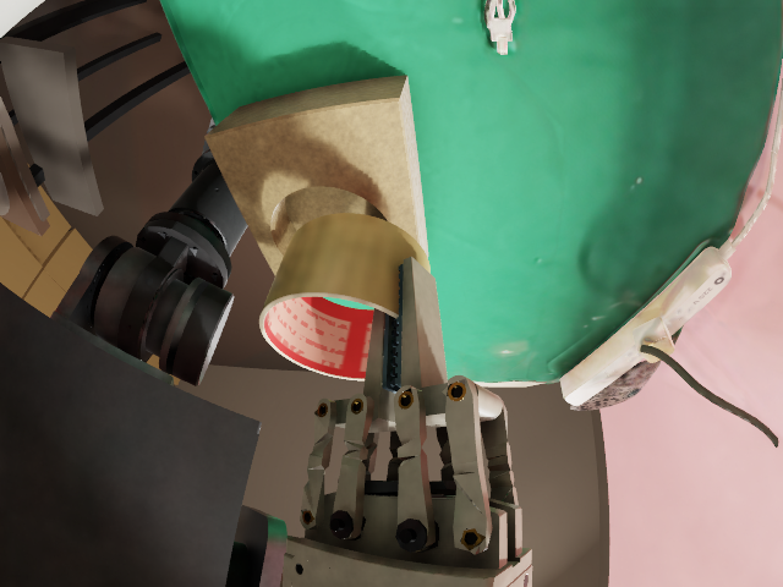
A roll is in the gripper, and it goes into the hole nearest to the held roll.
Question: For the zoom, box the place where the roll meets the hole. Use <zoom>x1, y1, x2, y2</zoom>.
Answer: <zoom>220, 90, 540, 410</zoom>
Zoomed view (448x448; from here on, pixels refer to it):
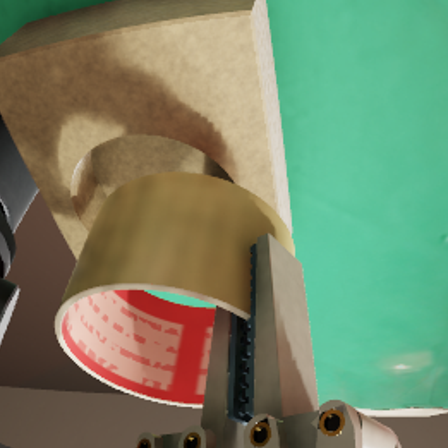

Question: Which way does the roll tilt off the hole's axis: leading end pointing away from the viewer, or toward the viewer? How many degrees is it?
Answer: 1° toward

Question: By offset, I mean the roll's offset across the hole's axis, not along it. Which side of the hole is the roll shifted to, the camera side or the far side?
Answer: The camera side, 15.5 mm.

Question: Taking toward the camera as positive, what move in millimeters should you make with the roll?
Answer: -15.5 mm

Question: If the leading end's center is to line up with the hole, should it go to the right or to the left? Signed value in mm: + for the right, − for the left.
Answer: -20.4

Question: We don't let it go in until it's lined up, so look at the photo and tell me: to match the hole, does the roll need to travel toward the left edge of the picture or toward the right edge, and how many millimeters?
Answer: Toward the left edge, 20.4 mm
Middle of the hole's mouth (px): (155,210)
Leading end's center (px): (192,251)
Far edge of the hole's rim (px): (141,264)
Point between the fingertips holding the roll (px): (263,265)
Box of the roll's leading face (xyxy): [95, 171, 295, 310]
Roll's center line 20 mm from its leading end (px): (183,291)
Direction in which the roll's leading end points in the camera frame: [0.11, -0.78, 0.61]
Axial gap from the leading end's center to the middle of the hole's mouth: 31.5 mm
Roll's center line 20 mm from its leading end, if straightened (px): (182,290)
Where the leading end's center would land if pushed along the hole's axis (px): (205,199)
